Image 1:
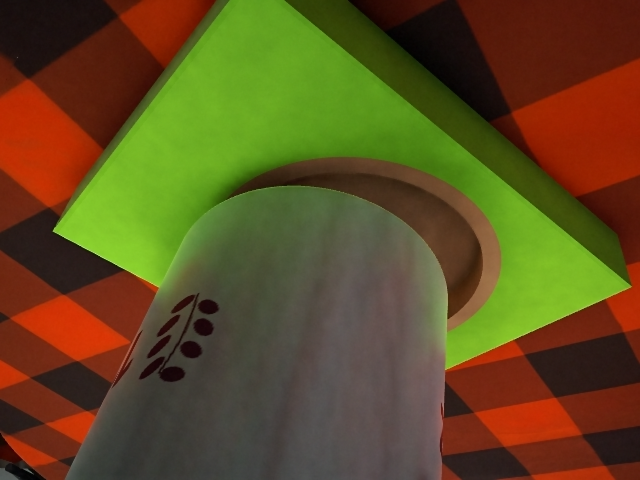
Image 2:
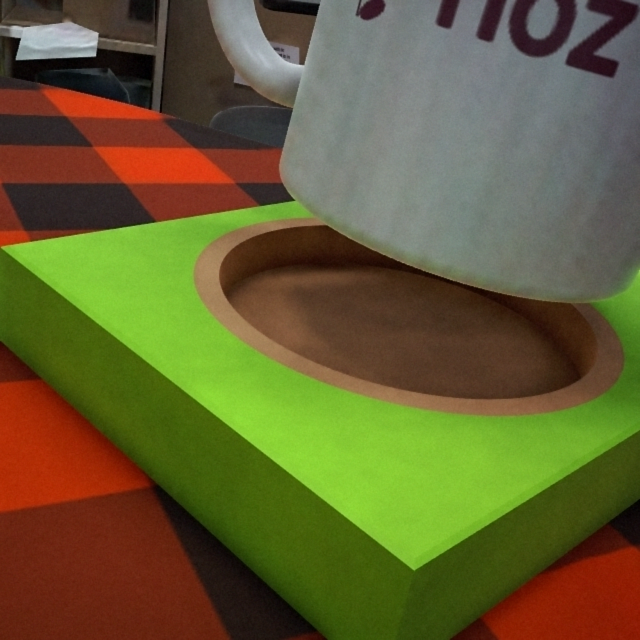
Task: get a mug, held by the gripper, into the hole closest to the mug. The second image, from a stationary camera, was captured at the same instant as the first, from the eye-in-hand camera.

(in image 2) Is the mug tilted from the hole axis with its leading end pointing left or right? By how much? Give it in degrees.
Left, 5.3°
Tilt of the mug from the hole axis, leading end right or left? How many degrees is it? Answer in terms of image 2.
Left, 5.3°
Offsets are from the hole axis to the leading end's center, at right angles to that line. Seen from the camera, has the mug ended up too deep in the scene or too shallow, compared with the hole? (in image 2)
Too deep
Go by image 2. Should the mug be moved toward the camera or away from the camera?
toward the camera
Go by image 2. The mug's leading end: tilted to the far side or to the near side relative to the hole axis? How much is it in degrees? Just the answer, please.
Near side, 3.0°
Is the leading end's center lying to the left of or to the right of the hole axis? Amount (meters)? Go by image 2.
Right, 0.0059 m
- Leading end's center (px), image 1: (310, 289)
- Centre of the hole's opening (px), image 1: (349, 269)
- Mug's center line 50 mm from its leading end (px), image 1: (276, 434)
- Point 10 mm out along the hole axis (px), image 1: (347, 293)
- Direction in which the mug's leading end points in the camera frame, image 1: [0.16, -0.66, 0.73]
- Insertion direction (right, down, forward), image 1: [0.11, -0.73, 0.67]
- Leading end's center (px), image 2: (450, 225)
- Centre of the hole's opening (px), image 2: (407, 296)
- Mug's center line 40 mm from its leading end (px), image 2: (510, 50)
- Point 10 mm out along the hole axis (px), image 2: (416, 256)
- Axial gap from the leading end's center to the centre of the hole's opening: 0.0147 m
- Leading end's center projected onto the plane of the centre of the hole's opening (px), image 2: (436, 283)
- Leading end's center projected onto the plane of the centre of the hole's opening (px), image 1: (315, 253)
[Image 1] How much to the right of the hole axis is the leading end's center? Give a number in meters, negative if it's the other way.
-0.0116
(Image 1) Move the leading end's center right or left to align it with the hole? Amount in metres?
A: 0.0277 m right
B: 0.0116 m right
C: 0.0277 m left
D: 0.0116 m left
B
